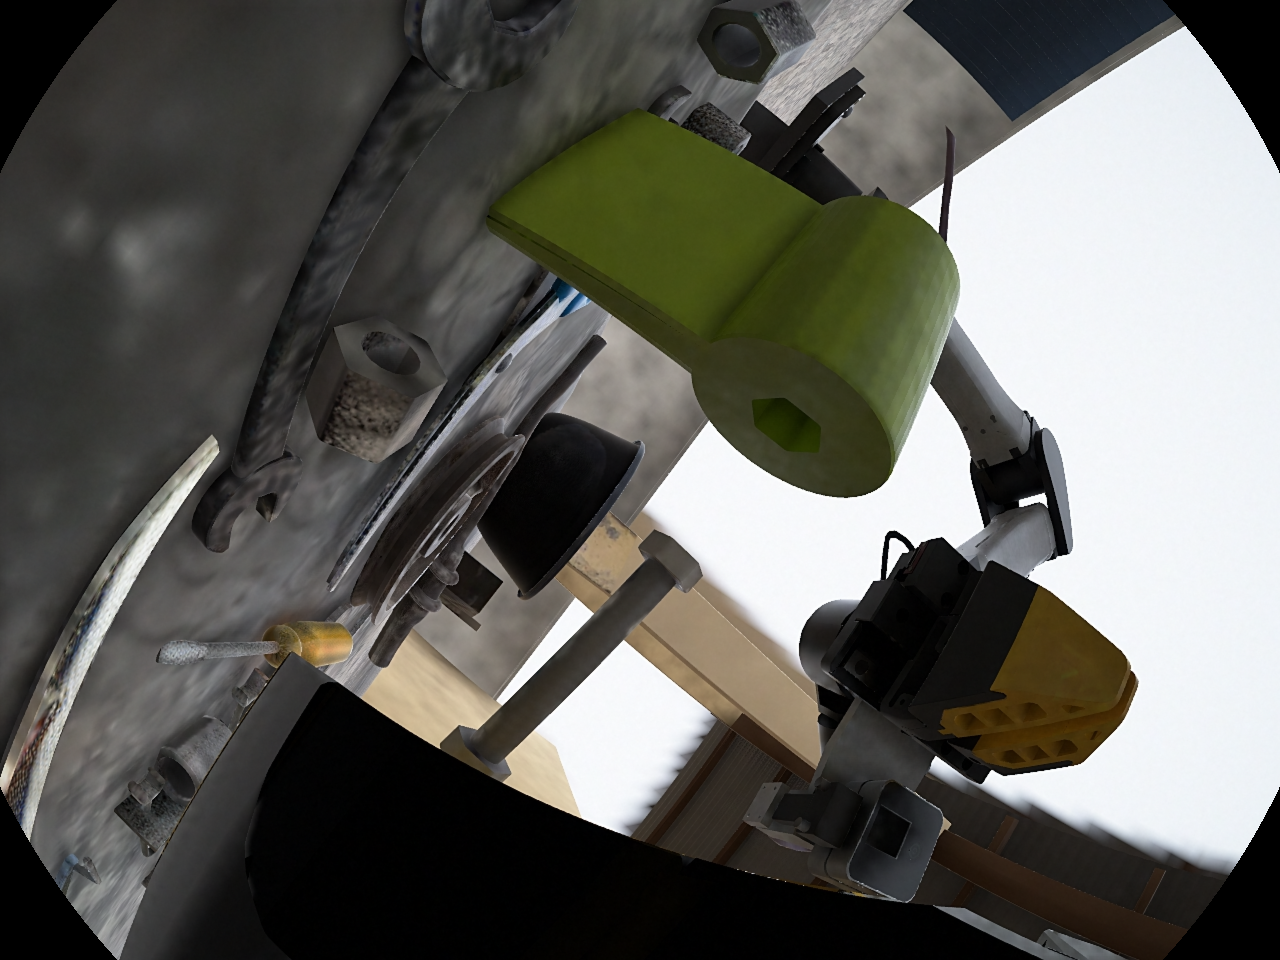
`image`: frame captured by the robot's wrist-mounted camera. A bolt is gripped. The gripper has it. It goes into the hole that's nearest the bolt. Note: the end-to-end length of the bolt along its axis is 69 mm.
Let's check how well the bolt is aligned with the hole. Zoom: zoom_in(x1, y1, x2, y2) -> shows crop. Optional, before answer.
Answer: zoom_in(360, 210, 940, 790)
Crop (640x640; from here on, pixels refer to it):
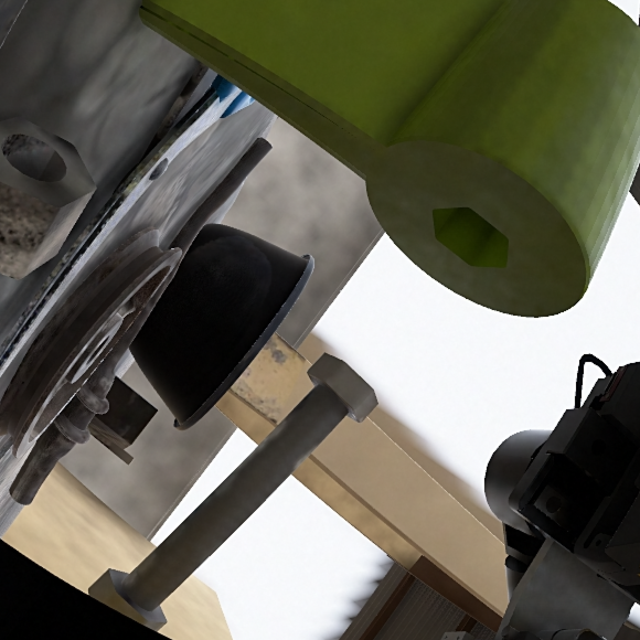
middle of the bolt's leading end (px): (351, 378)
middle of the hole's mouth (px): (469, 238)
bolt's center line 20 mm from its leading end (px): (255, 479)
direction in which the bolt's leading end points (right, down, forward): [0.68, -0.68, 0.27]
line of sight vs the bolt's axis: 78°
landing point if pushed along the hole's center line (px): (450, 233)
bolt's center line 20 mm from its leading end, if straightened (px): (269, 491)
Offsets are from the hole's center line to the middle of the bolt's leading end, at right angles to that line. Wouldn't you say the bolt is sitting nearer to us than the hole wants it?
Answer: No
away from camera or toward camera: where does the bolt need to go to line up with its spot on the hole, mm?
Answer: toward camera, 2.1 mm
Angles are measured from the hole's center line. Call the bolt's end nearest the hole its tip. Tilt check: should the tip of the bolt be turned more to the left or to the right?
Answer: left
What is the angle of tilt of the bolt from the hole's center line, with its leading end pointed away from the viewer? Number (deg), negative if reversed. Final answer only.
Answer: 0
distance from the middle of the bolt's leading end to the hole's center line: 3.8 mm
